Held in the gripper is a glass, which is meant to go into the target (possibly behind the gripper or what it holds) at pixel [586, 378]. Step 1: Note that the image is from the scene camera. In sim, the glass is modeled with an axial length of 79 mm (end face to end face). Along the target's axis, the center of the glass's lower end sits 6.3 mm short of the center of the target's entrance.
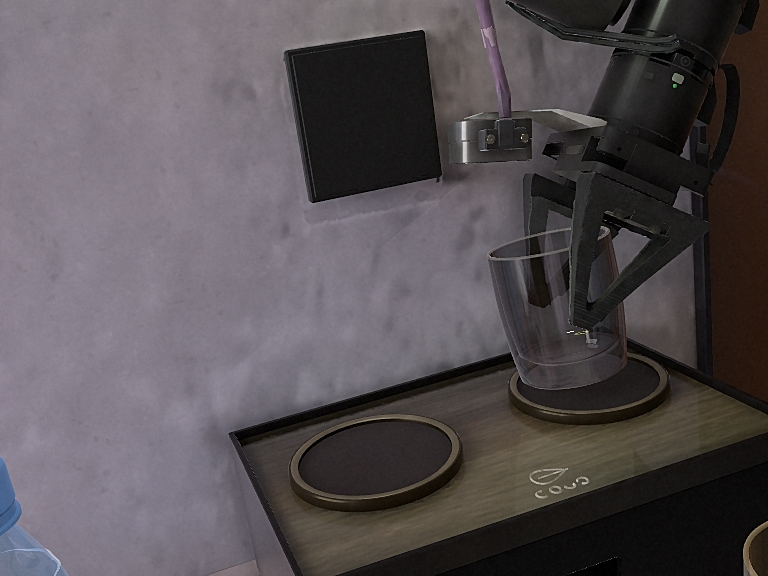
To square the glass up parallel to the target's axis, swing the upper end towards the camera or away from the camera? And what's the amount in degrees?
Towards, 5°
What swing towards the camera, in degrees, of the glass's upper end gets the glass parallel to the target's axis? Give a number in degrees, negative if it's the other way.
5
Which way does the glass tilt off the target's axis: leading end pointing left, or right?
Right
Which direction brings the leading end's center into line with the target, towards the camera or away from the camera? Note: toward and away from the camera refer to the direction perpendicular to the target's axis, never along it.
Away
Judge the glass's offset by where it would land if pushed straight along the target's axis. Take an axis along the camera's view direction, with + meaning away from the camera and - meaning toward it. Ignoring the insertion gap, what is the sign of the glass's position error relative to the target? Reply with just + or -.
-
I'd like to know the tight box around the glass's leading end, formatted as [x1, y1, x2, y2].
[521, 352, 627, 390]
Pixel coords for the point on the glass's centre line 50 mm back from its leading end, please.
(556, 289)
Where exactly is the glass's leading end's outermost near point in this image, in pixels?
(574, 388)
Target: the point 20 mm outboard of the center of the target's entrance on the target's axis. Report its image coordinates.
(584, 347)
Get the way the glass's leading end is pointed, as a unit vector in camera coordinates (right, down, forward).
[0.24, 0.95, 0.18]
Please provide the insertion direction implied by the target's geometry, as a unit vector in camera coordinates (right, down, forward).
[0.14, 0.95, 0.29]
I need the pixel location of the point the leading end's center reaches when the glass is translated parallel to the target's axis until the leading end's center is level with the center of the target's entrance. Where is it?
(574, 380)
